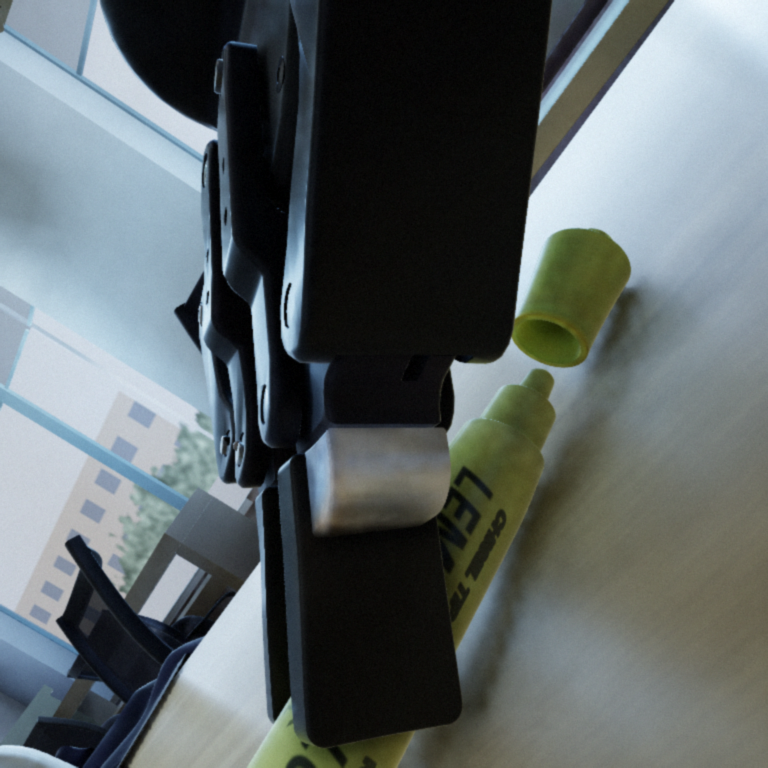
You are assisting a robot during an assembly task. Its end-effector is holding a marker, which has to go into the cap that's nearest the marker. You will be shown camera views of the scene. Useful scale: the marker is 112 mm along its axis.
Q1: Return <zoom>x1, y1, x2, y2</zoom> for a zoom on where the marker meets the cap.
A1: <zoom>430, 270, 710, 550</zoom>
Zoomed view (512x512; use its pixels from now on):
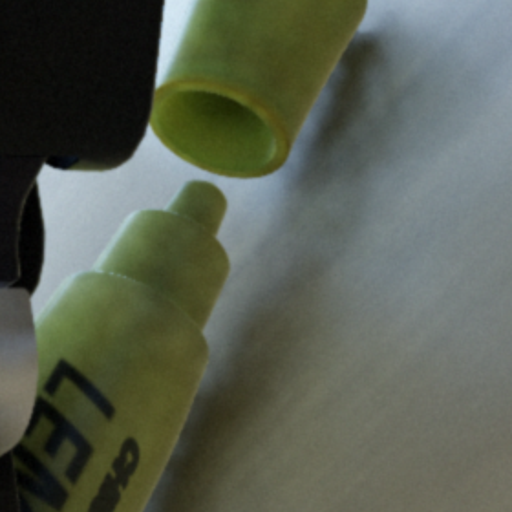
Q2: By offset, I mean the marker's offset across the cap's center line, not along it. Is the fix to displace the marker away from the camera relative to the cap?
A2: No
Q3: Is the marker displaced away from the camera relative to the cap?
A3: Yes
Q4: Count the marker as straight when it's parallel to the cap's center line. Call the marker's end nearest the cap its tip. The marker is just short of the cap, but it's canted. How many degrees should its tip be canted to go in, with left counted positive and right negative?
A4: +4°
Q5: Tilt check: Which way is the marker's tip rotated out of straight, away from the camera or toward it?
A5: The tip is rotated 3° away from the camera.
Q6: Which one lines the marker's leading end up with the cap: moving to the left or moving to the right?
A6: Left
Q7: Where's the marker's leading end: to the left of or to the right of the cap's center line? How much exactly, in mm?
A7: Right, 1.9 mm
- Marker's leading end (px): (212, 182)
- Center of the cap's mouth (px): (215, 131)
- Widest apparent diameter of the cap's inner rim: 123 px
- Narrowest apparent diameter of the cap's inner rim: 70 px
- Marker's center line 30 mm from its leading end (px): (82, 412)
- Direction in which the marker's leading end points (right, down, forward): [0.51, -0.73, 0.46]
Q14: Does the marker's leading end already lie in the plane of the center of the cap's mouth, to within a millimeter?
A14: No
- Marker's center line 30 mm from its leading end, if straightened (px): (98, 427)
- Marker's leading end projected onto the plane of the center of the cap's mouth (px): (230, 143)
